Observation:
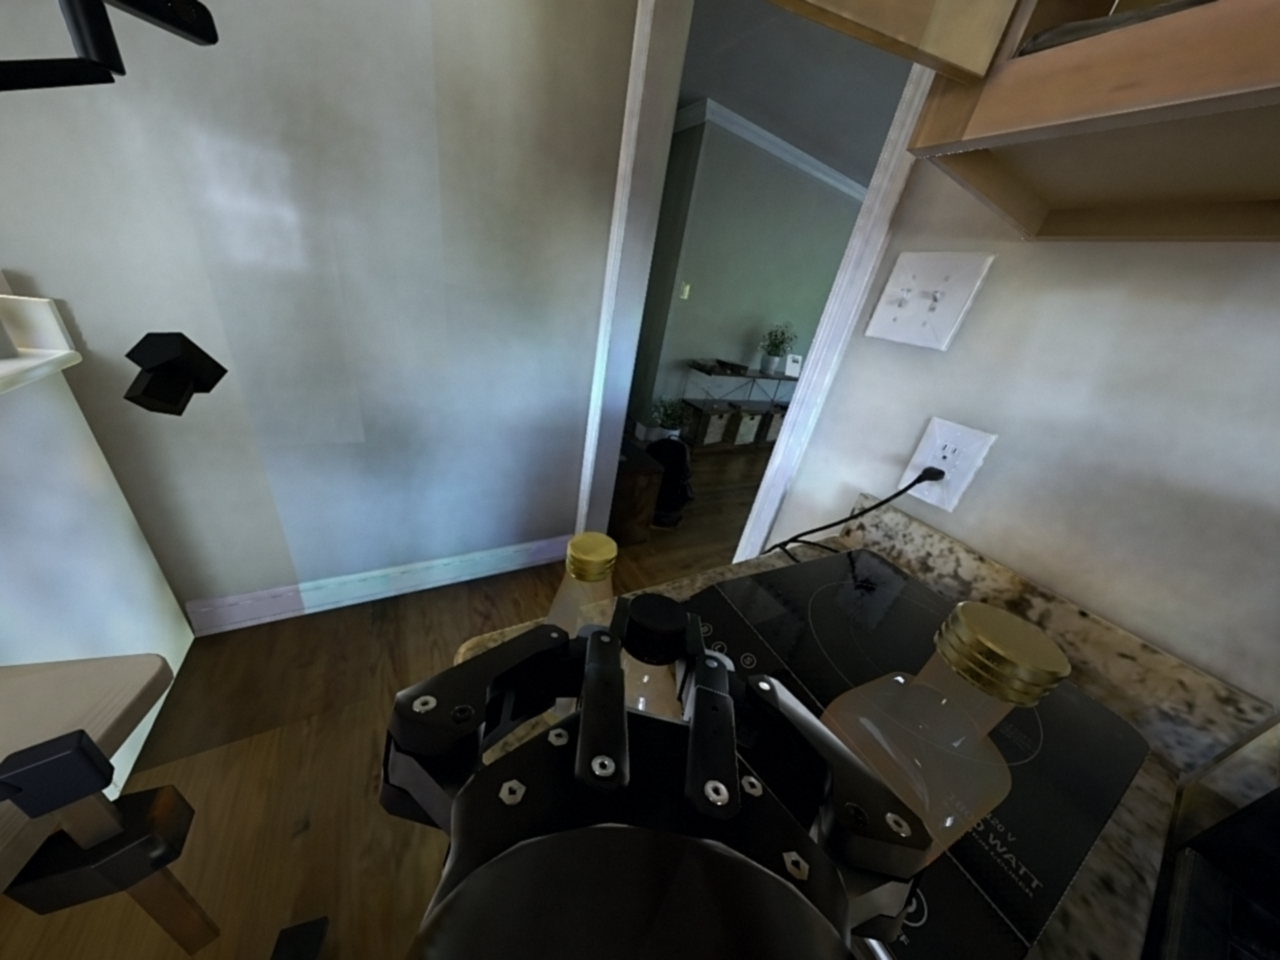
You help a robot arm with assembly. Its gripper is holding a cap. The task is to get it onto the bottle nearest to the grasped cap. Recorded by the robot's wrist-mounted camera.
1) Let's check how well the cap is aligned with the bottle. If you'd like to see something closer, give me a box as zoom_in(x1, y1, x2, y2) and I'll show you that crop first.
zoom_in(600, 580, 710, 690)
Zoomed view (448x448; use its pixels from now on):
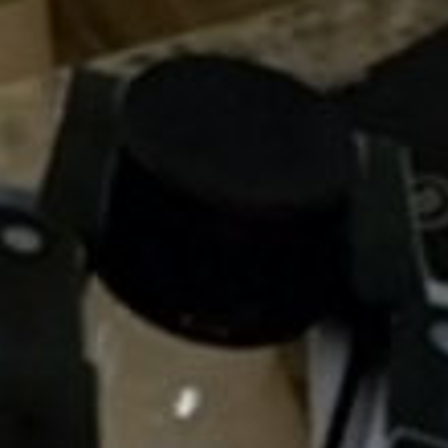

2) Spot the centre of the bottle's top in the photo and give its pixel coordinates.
[193, 255]

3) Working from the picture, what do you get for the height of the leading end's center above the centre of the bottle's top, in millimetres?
4.6

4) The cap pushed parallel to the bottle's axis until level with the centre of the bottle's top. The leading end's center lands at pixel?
[200, 283]

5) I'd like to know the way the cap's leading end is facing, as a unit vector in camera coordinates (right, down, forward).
[-0.20, 0.95, 0.25]

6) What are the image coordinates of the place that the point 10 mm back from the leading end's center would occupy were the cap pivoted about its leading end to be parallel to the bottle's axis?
[224, 195]

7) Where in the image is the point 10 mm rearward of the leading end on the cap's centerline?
[226, 183]

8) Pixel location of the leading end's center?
[208, 256]

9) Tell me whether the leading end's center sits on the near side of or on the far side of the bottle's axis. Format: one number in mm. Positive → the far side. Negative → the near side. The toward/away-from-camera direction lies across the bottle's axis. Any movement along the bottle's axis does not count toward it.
-3.5

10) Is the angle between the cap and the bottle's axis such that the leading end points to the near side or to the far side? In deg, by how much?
12° to the near side

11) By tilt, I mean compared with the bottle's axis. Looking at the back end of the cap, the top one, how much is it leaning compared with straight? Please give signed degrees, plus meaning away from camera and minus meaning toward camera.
+12°

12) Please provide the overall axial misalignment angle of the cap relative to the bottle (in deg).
12
